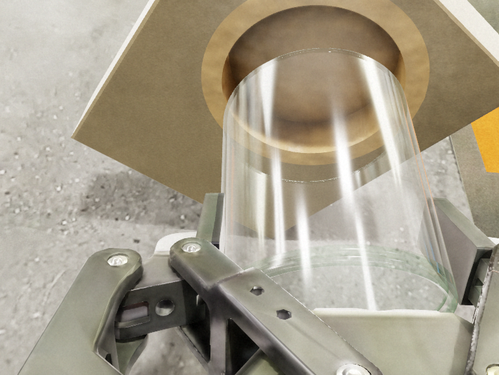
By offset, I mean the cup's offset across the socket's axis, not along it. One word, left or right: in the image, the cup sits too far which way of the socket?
right
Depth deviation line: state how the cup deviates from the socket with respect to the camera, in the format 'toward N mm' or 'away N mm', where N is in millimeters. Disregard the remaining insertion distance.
away 7.5 mm
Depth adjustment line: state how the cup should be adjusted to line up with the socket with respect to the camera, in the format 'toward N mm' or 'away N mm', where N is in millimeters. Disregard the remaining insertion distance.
toward 7.5 mm
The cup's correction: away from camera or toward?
Toward the camera.
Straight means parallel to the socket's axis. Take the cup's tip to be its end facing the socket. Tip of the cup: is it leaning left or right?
Left.
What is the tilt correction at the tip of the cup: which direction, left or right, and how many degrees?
Right, 5°
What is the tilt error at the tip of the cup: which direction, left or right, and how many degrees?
Left, 5°
